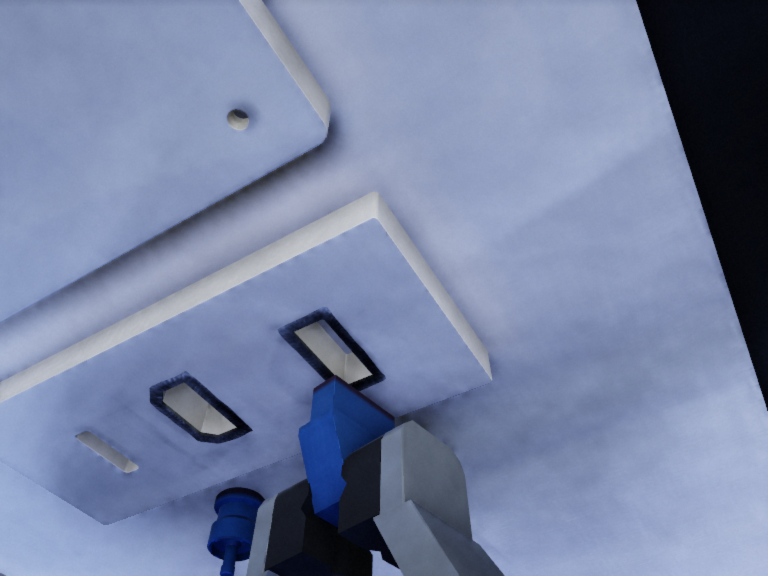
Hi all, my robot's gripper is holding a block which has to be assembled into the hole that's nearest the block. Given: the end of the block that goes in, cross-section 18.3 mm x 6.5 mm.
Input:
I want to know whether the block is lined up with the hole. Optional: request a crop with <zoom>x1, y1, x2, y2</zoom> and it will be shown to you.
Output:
<zoom>240, 290, 450, 500</zoom>
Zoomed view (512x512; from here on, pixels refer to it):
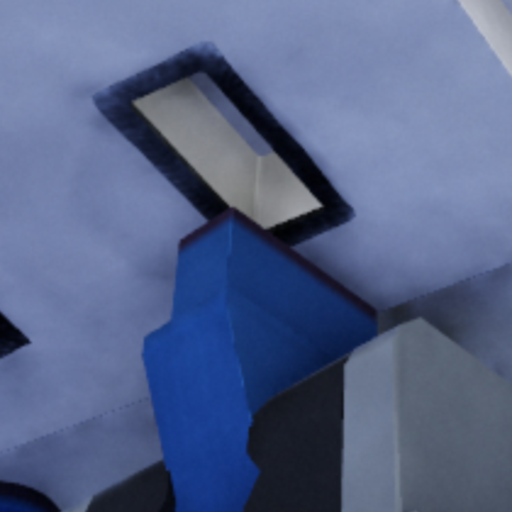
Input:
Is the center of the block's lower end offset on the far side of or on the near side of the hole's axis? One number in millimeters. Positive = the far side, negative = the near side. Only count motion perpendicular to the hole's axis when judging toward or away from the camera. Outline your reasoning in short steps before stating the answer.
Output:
Leading end at x=280, y=276, hole at x=230, y=159
Gap along the axis ≈ 4.0 mm
Pushed straight in, it lands at x=281, y=241
Its miss has a component of 79.3 px to the far side
Scale that way ≈ 7.85 px/mm
Offset = 79.3 / 7.85 = 10.1 mm
Answer: 10.1
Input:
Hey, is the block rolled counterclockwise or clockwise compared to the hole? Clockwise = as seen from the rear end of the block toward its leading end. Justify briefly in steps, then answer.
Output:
Across its leading end, its midline runs from x=205, y=223 to x=350, y=326
Matched to the hole, that would run from x=222, y=214 to x=334, y=334
So it's rolled about 11° counterclockwise
Answer: counterclockwise
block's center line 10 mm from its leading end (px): x=276, y=370
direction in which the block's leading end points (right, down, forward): [-0.01, -0.63, 0.78]
